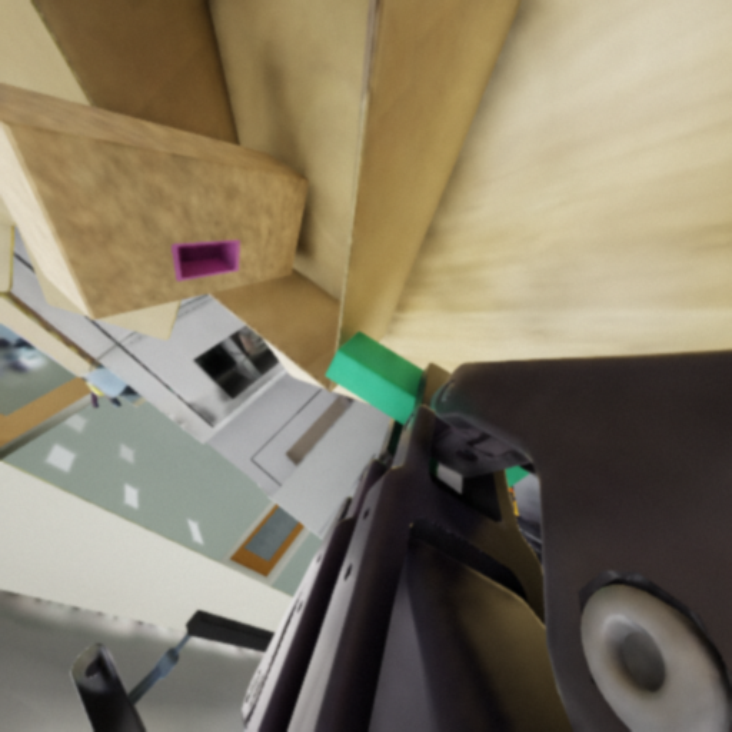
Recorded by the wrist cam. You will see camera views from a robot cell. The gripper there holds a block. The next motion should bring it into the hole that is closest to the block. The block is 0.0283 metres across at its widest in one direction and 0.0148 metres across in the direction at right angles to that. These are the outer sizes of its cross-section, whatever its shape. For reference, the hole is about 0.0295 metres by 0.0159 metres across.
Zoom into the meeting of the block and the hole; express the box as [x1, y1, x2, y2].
[80, 90, 490, 500]
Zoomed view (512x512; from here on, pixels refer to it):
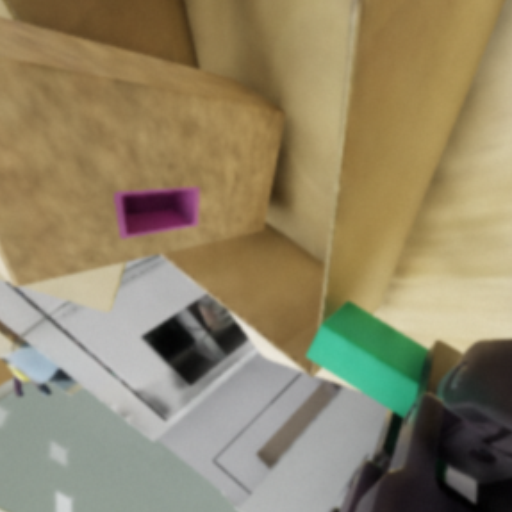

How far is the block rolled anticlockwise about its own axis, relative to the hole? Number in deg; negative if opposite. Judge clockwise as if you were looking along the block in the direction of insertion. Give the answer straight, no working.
-11

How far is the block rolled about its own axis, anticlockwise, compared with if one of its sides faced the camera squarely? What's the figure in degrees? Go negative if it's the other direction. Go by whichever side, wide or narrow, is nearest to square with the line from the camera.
29

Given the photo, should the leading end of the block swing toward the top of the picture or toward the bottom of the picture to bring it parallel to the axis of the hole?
up

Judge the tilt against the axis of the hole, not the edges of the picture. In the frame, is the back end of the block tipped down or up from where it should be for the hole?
up

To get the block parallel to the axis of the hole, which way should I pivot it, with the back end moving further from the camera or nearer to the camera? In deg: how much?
nearer, 7°

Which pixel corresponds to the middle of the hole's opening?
[162, 211]

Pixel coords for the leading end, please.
[328, 326]

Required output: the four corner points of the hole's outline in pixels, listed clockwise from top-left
[121, 195], [194, 189], [193, 223], [126, 234]

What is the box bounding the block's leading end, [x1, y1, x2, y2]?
[304, 299, 348, 357]

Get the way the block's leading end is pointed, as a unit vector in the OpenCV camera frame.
[-0.85, -0.53, 0.03]

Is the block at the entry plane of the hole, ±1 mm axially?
no

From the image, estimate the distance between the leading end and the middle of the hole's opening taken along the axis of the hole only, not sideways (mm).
86.1 mm

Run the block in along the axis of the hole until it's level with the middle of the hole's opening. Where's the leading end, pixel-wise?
[168, 203]
